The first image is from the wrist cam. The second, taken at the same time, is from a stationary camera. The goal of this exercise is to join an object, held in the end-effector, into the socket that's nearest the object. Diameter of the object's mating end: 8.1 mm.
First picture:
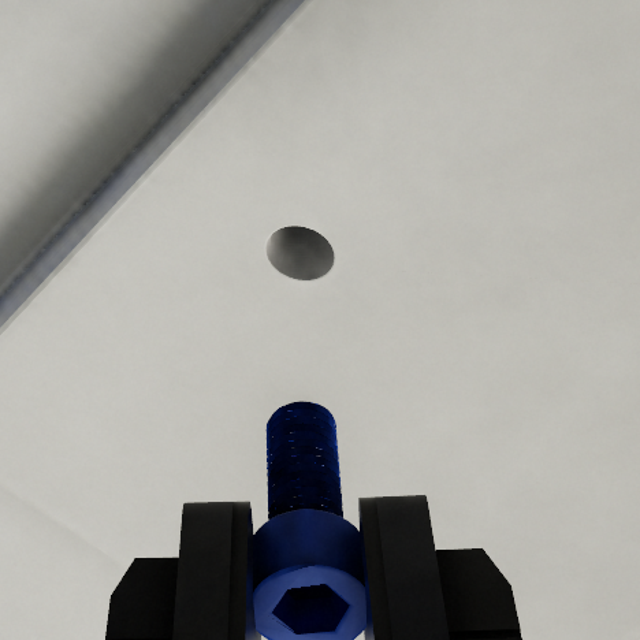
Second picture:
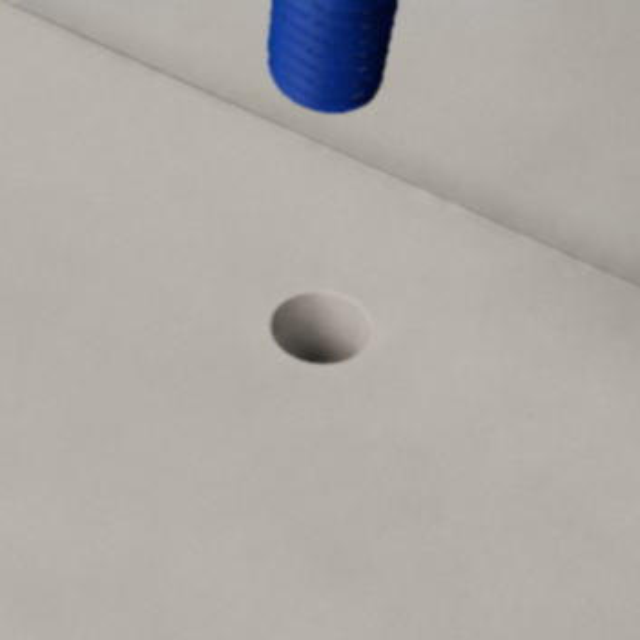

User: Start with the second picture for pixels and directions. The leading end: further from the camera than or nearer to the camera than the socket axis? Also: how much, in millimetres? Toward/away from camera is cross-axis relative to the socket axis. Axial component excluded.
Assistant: 5.9 mm nearer
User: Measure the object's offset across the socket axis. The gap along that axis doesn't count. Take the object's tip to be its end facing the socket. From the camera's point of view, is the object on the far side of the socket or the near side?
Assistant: The near side
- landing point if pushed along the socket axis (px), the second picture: (329, 373)
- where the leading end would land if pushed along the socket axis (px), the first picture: (344, 259)
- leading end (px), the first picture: (301, 425)
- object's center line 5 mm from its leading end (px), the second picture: (333, 12)
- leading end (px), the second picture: (325, 67)
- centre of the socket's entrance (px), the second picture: (321, 326)
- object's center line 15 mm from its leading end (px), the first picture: (305, 517)
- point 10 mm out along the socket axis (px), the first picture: (285, 303)
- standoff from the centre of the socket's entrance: 30.7 mm
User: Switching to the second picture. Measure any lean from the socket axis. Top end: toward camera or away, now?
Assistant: toward
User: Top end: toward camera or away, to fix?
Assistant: away
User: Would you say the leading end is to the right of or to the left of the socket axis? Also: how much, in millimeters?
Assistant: 0.6 mm right
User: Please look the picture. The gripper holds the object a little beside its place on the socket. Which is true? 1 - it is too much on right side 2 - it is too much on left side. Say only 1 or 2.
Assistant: 1
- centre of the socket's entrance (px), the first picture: (299, 253)
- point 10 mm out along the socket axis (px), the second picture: (319, 241)
